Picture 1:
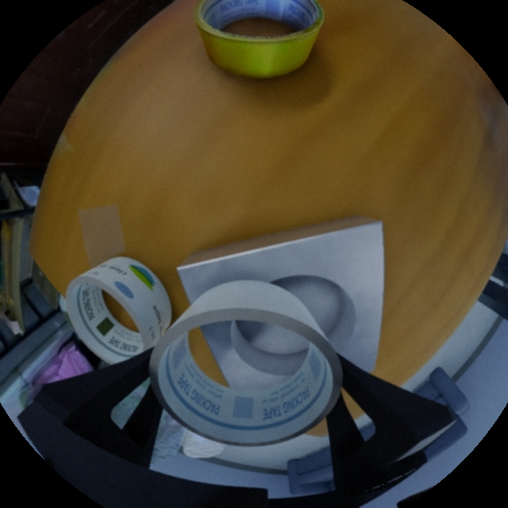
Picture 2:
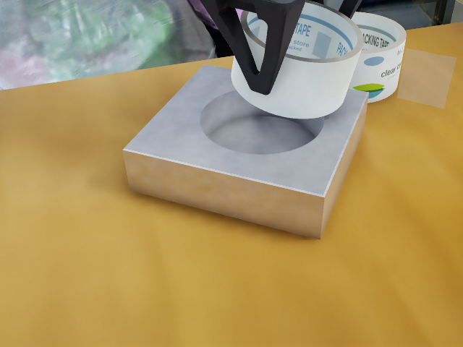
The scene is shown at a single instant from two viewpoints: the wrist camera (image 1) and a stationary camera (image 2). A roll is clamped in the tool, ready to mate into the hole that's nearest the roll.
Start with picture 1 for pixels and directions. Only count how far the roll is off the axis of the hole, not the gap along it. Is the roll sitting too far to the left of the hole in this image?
Yes
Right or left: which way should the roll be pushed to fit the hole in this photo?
It should be pushed to the right.
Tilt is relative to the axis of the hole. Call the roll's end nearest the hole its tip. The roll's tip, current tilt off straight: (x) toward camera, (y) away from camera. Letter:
y
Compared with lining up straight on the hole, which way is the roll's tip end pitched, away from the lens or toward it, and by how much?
Away from the lens, 11°
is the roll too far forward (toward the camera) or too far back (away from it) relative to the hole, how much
too far forward, 6.8 mm
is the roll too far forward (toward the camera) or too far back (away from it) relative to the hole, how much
too far forward, 6.8 mm
